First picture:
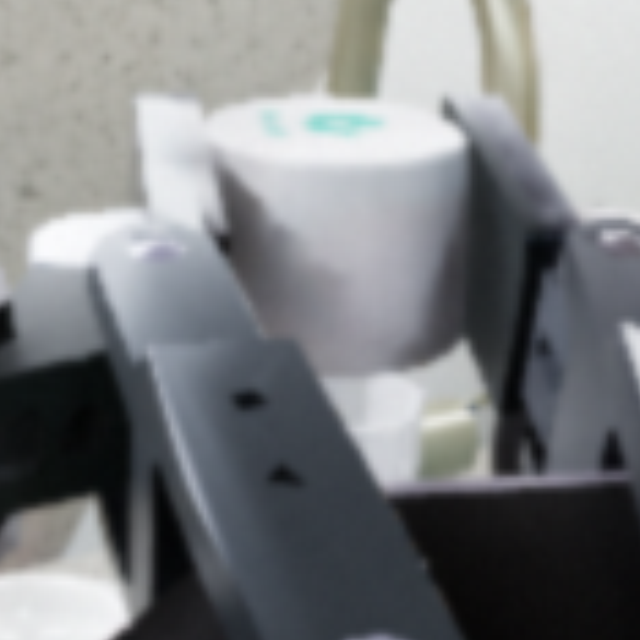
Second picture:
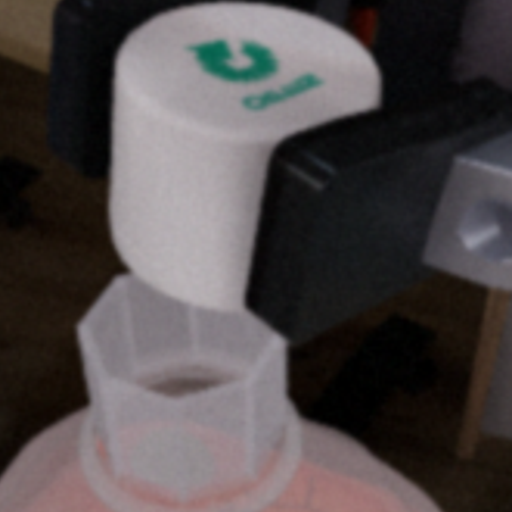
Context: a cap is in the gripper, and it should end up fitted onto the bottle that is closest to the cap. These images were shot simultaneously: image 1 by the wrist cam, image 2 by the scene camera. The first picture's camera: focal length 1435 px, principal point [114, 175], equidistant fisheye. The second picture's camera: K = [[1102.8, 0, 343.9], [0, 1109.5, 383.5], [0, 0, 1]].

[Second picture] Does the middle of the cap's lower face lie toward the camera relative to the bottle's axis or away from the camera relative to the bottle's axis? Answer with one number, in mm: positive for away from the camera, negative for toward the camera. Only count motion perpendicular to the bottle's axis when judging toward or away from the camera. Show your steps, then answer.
The second picture: bottom at [242, 227], bottle at [182, 327]
The first picture: bottom at [324, 321], bottle at [319, 393]
Let g be the gap along the axis, d the offset away from the second picture's camera, and s the offset to the right in the second picture
s ≈ 8.3 mm
In the second picture it looks 12.0 mm out along the axis: 0.71 g + 0.7 d - 0.03 s = 12.0
In the first picture it looks 8.4 mm out along the axis: 0.93 g - 0.17 d - 0.32 s = 8.4
Solving: g = 12.7 mm, d = 4.6 mm
Answer: 4.6
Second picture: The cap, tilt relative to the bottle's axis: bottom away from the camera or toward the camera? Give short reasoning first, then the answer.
If it were straight, the cap would be seen about 50° from end-on
It's seen about 52° from end-on
Its top leans 52 - 50 = 2° away from the camera, so its bottom points toward the camera
Answer: toward
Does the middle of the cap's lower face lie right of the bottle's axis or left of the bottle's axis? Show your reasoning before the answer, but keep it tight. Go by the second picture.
Bottom at [242, 227], bottle at [182, 327]
Gap along the axis ≈ 12.7 mm
Pushed straight on, it lands at [243, 300]
Its miss has a component of 62.6 px right
Scale that way ≈ 7.52 px/mm
Offset = 62.6 / 7.52 = 8.3 mm
Answer: right
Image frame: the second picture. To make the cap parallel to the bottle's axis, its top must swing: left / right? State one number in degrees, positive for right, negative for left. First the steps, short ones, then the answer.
Bottom at [242, 227]
20 mm back along its center line: [249, 87]
If it were straight, that would be at [238, 90]
The difference has a component of 10.6 px right
At about 8.79 px/mm, that's 10.6 / 8.79 = 1.2 mm
Its top leans asin(1.2 / 20) = 3° that way, so its bottom points left
Answer: -3
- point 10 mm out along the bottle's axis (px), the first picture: [324, 318]
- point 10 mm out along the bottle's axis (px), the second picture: [177, 270]
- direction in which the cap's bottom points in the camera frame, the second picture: [-0.11, 0.70, 0.71]
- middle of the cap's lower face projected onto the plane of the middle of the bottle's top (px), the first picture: [318, 422]
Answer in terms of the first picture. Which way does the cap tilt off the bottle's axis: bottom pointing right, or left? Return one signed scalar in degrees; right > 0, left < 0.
0
